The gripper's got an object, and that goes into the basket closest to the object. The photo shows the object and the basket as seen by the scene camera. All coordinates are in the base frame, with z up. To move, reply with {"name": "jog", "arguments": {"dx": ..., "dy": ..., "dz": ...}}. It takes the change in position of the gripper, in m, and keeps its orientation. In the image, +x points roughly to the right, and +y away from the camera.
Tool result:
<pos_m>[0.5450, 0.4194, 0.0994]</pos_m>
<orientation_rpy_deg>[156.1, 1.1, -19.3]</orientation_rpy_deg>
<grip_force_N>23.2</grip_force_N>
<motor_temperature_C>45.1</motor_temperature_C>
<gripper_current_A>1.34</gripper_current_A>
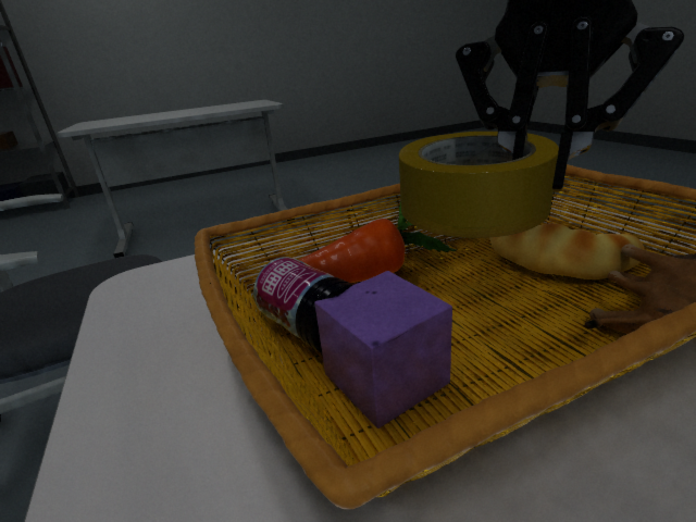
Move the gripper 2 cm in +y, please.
{"name": "jog", "arguments": {"dx": 0.0000, "dy": 0.0200, "dz": 0.0000}}

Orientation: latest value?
[156.1, 1.1, -19.3]
